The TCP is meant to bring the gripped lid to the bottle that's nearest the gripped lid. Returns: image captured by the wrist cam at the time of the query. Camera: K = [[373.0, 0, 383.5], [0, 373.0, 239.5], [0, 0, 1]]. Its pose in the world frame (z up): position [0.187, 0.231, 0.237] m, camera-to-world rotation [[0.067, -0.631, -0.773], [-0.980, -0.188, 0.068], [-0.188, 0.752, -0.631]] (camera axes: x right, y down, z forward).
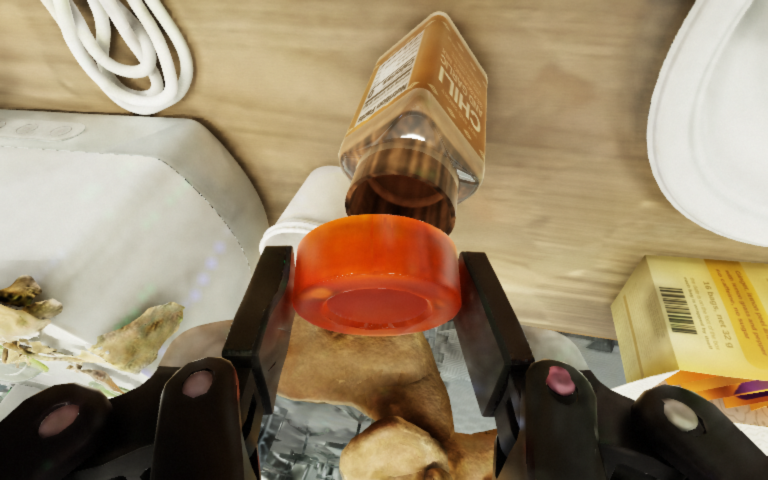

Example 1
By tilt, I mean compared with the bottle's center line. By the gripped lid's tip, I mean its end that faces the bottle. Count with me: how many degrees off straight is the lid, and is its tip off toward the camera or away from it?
7 degrees, toward the camera.
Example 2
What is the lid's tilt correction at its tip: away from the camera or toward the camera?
The tip needs 7° away from the camera.
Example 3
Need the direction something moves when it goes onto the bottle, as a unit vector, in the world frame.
[0.00, 0.00, -1.00]
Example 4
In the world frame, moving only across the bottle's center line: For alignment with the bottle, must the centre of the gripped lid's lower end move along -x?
Yes
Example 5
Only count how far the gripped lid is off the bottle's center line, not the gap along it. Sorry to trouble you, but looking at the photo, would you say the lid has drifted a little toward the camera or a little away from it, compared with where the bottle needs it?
toward
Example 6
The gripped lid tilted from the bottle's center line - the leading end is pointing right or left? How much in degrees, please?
Left, 12°
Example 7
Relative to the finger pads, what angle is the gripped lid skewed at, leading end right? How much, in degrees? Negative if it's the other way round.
0
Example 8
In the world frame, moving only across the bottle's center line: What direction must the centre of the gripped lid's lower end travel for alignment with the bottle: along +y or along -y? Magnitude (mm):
-y, 2.7 mm
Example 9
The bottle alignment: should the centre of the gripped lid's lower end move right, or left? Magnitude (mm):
Right, 3.2 mm
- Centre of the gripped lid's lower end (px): x=377, y=259
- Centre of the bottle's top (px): x=399, y=214
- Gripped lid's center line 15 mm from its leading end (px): x=377, y=310
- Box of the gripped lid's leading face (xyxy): [297, 213, 457, 292]
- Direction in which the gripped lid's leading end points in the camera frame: [0.00, -0.85, 0.53]
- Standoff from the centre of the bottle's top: 24.2 mm
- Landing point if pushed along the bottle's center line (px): x=392, y=200
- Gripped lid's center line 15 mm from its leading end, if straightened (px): x=365, y=306
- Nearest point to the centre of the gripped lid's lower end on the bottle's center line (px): x=385, y=273
